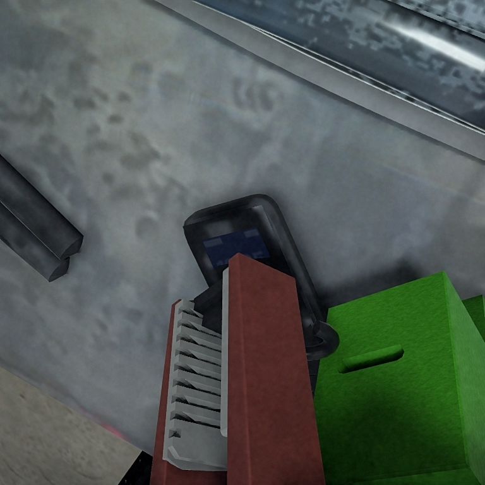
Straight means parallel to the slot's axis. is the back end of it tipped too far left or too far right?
left
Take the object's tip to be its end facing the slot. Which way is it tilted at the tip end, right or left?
right
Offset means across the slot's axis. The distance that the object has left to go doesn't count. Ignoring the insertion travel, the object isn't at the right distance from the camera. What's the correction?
Bring it closer to the camera.
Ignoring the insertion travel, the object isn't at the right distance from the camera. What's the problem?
It's too far from the camera.
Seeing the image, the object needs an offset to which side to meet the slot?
The right
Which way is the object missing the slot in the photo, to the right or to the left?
It's missing it to the left.
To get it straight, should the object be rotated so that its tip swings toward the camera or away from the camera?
Toward the camera
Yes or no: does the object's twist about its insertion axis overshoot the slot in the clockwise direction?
Yes
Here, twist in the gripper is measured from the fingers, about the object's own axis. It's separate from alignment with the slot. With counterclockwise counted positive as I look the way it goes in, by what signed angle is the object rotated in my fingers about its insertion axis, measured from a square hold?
-2°
